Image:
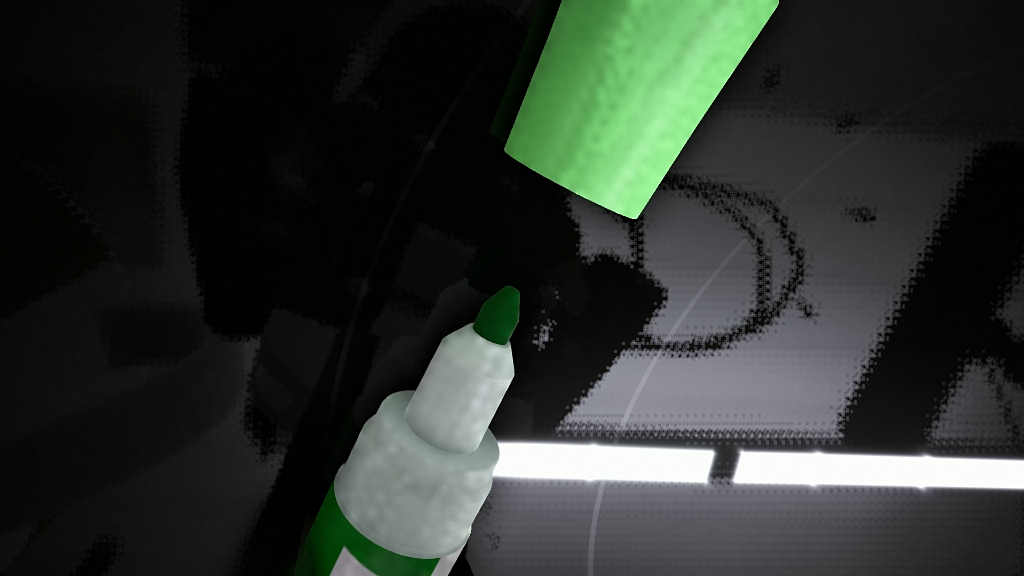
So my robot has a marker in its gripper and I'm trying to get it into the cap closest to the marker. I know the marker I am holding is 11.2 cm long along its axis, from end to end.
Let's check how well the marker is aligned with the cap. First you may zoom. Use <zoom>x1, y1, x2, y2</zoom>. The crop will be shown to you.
<zoom>240, 86, 730, 576</zoom>
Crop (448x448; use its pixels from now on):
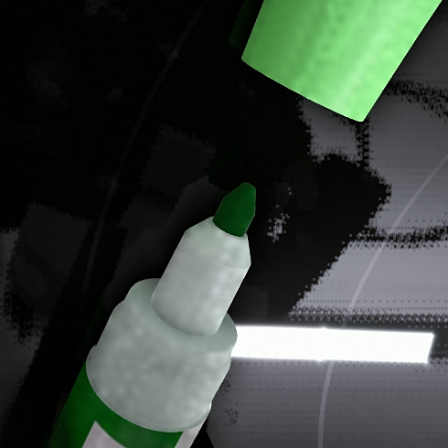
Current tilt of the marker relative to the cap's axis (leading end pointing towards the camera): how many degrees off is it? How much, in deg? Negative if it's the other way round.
-1.2
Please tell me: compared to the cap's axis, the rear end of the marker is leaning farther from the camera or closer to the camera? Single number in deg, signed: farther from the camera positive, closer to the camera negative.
-1.2
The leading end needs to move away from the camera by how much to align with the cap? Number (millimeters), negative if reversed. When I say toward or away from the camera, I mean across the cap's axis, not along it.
-1.9
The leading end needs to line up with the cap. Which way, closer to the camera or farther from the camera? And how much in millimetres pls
1.9 mm closer
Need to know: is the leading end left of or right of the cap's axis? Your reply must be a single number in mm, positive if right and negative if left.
-0.3
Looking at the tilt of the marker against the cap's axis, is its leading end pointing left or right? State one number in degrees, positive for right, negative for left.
-0.5
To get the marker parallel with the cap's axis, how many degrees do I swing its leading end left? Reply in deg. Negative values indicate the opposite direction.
-0.5
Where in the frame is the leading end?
[249, 185]
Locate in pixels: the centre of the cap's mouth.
[302, 89]
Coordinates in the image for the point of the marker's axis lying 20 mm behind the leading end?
[182, 318]
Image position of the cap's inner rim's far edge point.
[303, 86]
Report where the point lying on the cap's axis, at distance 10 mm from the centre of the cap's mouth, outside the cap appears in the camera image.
[261, 167]
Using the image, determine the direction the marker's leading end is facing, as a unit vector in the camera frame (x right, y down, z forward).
[0.44, -0.87, -0.24]
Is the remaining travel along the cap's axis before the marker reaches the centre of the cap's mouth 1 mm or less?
No
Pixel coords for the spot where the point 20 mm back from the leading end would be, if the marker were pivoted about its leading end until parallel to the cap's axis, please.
[181, 316]
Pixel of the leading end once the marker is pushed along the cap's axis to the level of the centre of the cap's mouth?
[300, 87]
